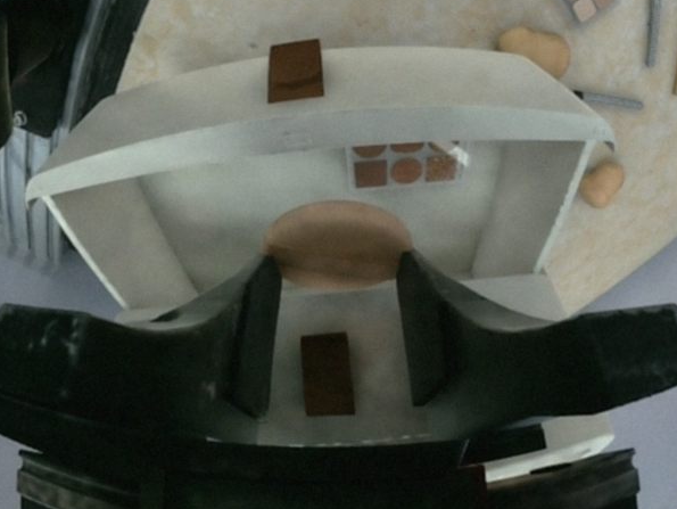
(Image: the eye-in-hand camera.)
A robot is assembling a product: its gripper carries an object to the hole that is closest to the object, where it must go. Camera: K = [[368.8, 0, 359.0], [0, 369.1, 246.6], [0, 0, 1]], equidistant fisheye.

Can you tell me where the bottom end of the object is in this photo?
[338, 242]

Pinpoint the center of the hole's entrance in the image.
[314, 236]

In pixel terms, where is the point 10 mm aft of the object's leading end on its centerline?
[338, 264]

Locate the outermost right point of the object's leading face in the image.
[409, 241]

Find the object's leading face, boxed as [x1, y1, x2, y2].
[265, 197, 409, 274]

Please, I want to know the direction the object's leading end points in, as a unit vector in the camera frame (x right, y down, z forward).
[-0.04, -0.86, 0.51]

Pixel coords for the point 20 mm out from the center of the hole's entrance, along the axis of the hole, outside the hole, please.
[314, 272]

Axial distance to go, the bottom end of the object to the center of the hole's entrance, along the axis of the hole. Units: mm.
10.6 mm

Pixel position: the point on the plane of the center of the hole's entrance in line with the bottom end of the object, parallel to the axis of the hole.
[336, 223]

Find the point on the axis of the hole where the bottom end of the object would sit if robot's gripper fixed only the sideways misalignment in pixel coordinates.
[314, 254]

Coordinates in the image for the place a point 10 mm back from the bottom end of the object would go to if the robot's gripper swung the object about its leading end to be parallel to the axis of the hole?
[339, 261]

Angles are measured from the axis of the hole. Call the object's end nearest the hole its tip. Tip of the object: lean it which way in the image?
Left

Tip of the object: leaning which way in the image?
Right

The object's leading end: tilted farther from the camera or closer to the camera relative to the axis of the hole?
closer

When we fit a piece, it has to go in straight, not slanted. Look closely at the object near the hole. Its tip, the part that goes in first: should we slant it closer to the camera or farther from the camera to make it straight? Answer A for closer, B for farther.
B

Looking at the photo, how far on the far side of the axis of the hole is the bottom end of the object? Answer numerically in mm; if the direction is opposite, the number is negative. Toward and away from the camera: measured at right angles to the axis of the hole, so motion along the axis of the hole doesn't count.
-6.7

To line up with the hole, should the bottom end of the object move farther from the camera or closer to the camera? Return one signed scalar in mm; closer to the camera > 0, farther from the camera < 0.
-6.7
